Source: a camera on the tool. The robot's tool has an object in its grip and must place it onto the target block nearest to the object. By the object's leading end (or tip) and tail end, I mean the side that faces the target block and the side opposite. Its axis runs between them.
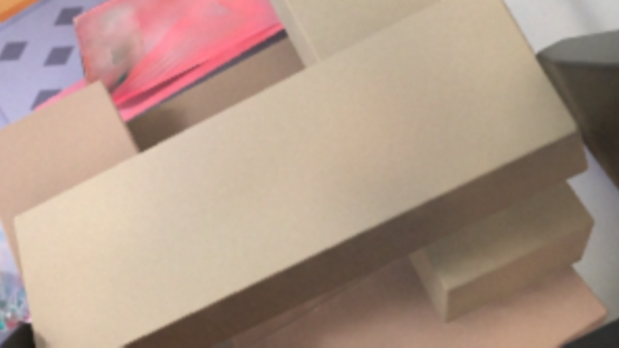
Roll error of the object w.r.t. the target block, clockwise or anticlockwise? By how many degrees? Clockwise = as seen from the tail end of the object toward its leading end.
clockwise, 10°

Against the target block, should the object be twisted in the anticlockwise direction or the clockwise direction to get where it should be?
anticlockwise

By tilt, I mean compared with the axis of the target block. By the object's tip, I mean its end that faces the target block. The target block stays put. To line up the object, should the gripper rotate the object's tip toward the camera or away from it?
Rotate the tip 4° toward the camera.

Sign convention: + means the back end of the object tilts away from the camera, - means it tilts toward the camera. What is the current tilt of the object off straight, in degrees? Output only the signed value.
-4

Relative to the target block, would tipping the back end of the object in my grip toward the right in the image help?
Yes

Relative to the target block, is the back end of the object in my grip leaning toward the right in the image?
No

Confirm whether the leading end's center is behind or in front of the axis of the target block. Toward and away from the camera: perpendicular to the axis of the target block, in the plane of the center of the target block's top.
in front

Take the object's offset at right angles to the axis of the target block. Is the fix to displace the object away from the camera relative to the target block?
Yes

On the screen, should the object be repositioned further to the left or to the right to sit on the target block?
It should be repositioned further to the left.

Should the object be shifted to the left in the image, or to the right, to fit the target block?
It should be shifted to the left.
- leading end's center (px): [305, 210]
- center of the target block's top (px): [294, 236]
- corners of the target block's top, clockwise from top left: [180, 224], [341, 139], [413, 248], [239, 345]
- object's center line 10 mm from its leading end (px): [280, 188]
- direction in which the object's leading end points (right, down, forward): [0.36, 0.44, 0.82]
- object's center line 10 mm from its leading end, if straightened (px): [297, 178]
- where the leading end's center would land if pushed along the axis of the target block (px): [321, 274]
